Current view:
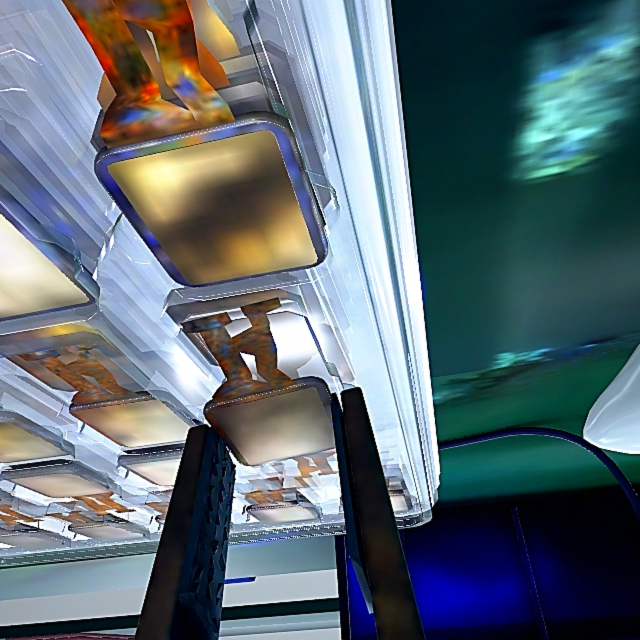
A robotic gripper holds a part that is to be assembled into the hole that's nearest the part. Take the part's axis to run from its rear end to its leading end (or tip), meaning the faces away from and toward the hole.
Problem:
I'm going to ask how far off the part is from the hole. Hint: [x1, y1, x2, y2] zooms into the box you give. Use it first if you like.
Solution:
[100, 170, 440, 510]
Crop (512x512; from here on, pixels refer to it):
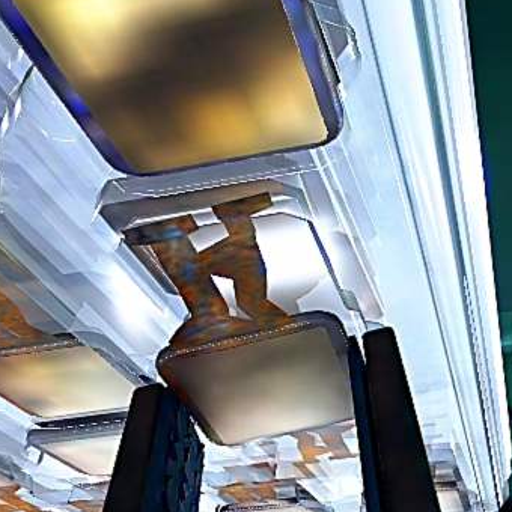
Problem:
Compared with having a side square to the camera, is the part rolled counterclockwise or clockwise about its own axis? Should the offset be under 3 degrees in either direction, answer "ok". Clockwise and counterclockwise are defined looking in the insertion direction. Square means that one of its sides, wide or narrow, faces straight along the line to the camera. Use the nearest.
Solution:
Counterclockwise
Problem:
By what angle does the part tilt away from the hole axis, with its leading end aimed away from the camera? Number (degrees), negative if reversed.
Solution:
9.2
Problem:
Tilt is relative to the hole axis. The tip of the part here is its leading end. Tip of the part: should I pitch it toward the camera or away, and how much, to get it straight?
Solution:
Toward, 9.2°
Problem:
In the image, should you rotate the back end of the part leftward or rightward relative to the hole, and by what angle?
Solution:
Leftward, 3.9°
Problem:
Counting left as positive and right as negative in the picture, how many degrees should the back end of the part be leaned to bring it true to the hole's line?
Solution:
3.9°
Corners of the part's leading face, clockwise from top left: (146, 348), (335, 302), (373, 404), (215, 440)
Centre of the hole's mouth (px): (268, 327)
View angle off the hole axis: 64.7 degrees
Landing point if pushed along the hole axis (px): (268, 338)
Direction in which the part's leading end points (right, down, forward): [-0.13, -0.74, 0.66]
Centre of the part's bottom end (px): (269, 378)
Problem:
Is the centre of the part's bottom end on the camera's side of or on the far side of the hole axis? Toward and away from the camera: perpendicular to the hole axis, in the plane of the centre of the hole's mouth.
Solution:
Far side
